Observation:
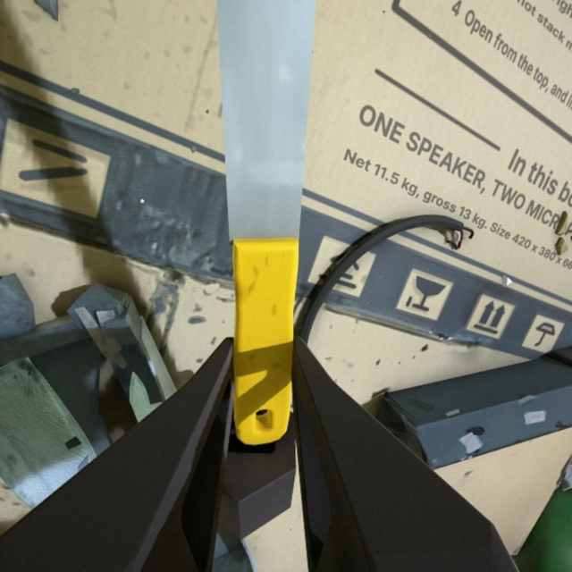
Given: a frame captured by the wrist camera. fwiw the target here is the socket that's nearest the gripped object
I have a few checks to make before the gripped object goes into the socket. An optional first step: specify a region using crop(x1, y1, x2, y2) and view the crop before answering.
crop(170, 280, 380, 490)
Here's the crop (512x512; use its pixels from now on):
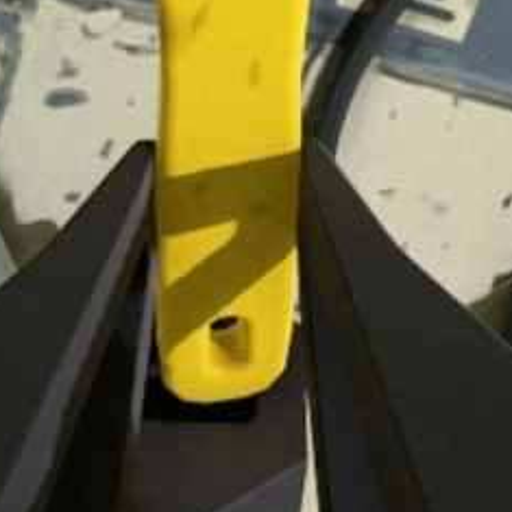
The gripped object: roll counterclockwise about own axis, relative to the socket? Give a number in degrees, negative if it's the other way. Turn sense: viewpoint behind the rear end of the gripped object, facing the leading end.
11
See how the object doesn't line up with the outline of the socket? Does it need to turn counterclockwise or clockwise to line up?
clockwise
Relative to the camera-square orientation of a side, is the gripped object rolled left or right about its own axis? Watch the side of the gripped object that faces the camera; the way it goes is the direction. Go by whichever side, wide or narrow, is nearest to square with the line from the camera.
Right
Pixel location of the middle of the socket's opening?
(186, 382)
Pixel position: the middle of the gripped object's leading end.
(222, 379)
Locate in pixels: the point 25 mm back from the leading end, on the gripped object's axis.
(224, 297)
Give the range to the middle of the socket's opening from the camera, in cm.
15.5 cm
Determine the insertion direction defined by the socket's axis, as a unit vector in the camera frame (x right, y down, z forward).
[-0.06, 0.85, 0.53]
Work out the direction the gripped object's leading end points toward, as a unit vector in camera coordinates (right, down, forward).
[-0.06, 0.85, 0.52]
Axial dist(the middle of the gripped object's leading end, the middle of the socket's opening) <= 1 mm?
Yes
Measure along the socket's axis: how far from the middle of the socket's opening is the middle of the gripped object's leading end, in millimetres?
0.4 mm
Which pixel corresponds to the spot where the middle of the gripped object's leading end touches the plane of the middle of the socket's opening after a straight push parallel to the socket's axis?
(222, 380)
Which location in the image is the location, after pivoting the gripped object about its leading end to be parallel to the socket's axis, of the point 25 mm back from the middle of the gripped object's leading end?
(224, 298)
